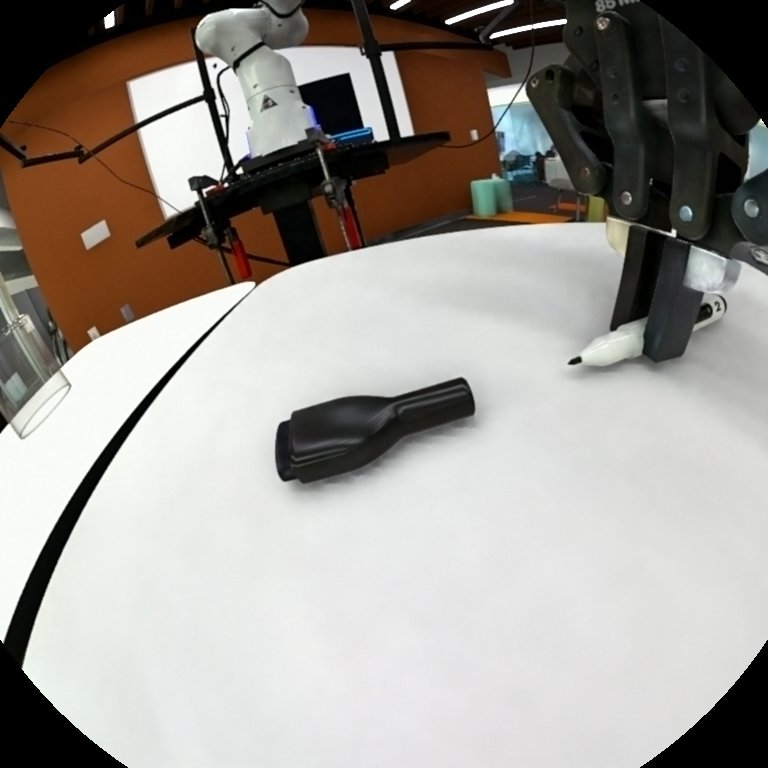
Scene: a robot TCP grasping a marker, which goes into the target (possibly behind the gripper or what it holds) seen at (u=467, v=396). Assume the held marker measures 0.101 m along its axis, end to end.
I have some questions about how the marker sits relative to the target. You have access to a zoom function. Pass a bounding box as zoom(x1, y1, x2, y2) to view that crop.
zoom(420, 280, 640, 500)
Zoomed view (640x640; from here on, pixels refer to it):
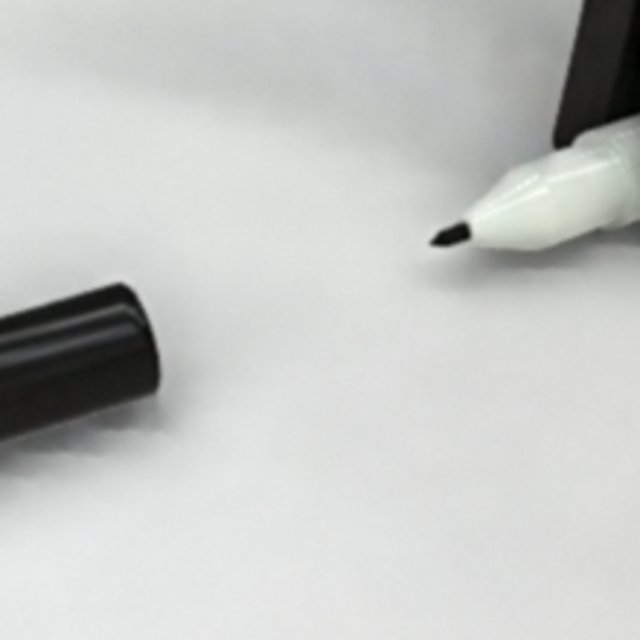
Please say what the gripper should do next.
It's lined up and straight, so slide it straight in.
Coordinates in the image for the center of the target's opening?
(139, 338)
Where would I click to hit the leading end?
(427, 244)
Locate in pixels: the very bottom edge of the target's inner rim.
(153, 387)
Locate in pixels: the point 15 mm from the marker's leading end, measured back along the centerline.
(534, 205)
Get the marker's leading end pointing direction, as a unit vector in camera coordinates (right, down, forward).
[-0.96, 0.29, -0.03]
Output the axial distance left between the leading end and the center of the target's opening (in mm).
30.4
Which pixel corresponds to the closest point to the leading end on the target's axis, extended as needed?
(426, 243)
